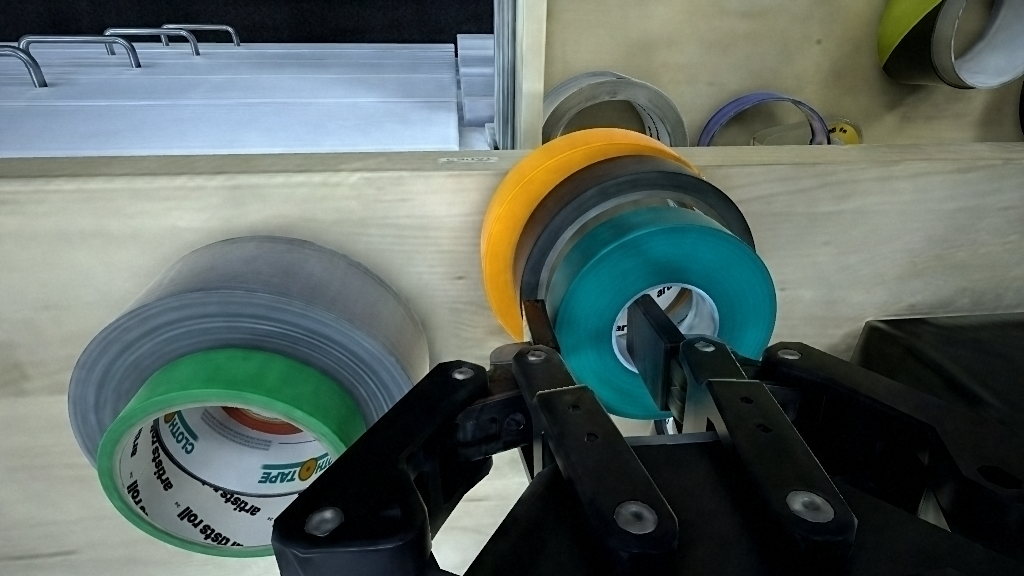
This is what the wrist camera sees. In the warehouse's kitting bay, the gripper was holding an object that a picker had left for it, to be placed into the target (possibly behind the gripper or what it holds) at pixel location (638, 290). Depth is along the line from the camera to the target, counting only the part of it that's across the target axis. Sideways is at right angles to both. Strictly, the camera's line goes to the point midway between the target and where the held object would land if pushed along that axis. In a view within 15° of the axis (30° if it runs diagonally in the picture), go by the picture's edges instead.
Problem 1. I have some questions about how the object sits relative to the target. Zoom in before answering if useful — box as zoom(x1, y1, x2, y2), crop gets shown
zoom(490, 60, 850, 420)
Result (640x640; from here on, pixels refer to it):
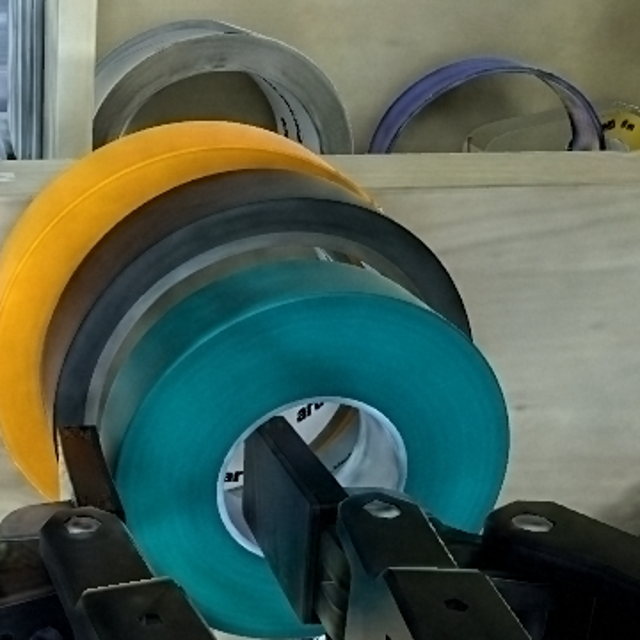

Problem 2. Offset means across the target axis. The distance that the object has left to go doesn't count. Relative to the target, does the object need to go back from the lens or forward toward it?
Back from the lens, 5 mm.

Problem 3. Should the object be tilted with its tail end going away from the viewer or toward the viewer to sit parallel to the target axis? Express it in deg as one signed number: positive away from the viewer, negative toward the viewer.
+4

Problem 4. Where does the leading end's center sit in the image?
[279, 433]

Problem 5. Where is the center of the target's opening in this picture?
[263, 409]

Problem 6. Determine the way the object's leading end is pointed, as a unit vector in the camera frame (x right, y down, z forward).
[-0.06, -0.43, 0.90]

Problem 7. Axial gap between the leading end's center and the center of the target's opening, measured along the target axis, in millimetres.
17 mm

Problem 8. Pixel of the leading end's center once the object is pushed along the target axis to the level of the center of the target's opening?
[253, 392]
